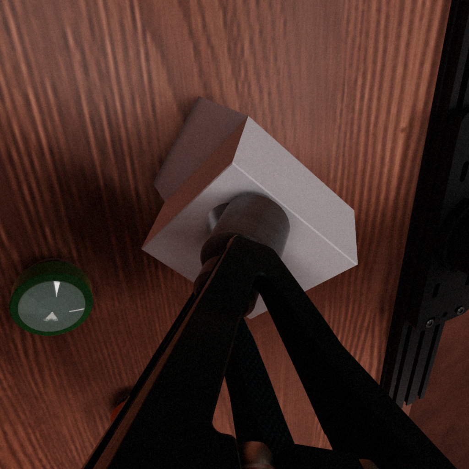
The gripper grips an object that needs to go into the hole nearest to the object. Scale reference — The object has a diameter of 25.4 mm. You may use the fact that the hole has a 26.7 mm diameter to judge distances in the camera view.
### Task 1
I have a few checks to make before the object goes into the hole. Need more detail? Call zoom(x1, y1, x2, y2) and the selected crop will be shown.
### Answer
zoom(130, 100, 340, 310)
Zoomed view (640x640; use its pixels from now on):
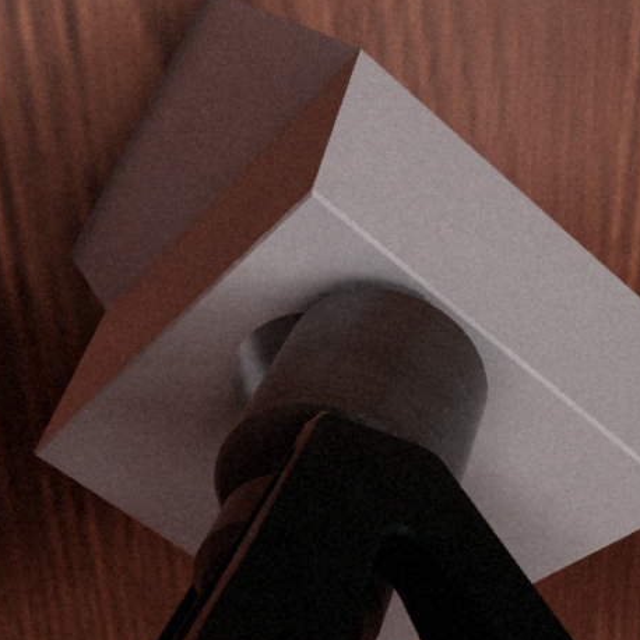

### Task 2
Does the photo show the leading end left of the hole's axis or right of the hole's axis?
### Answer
right

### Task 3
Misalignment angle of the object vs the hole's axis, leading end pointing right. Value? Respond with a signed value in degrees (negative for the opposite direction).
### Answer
+7

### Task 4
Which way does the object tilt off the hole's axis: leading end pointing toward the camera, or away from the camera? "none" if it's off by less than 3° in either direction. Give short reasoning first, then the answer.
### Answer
If it were straight, the object would be seen about 43° from end-on
It's seen about 36° from end-on
Its back end leans 43 - 36 = 7° toward the camera, so its leading end points away from the camera
So: away

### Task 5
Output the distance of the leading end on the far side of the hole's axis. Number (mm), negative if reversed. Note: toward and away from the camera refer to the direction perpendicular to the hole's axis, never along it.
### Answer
-10.0
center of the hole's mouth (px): [330, 391]
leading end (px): [385, 377]
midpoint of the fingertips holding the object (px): [305, 518]
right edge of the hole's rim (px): [428, 414]
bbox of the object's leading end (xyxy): [286, 285, 488, 461]
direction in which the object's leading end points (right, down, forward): [0.28, -0.55, 0.78]
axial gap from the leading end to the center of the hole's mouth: 5.8 mm
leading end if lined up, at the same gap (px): [322, 421]
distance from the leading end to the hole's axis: 11.9 mm
